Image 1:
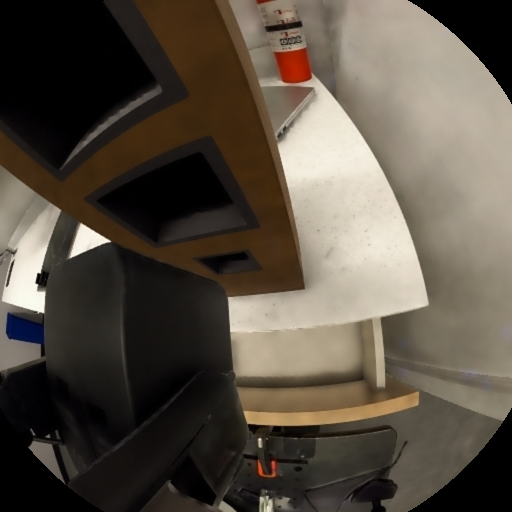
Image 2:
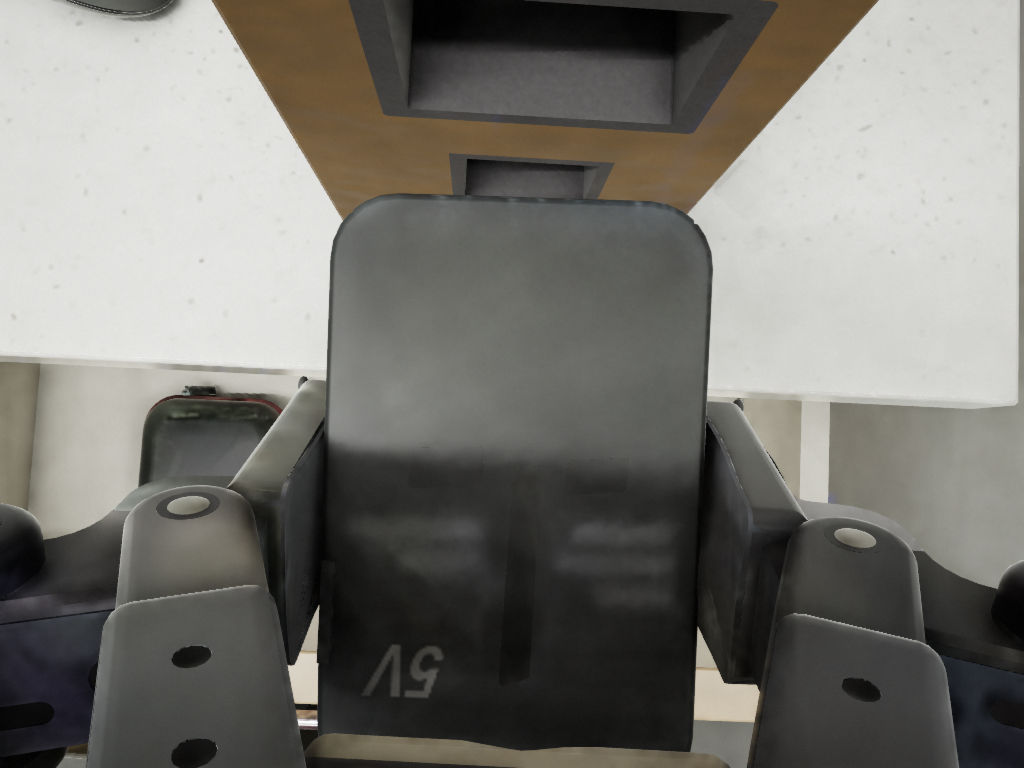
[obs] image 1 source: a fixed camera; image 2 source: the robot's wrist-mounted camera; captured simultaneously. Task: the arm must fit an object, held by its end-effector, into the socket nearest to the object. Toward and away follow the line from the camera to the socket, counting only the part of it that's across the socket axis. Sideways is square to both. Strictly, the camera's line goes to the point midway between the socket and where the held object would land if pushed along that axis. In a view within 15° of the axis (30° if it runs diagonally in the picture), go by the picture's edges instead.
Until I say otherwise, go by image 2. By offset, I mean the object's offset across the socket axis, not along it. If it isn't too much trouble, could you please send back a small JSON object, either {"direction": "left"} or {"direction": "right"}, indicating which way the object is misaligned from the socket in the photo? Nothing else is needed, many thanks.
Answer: {"direction": "left"}

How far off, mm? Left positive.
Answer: 3 mm

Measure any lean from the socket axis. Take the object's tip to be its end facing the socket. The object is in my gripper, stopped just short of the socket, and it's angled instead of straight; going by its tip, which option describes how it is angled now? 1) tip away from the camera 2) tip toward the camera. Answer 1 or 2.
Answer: 2

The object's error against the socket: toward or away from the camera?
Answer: Toward
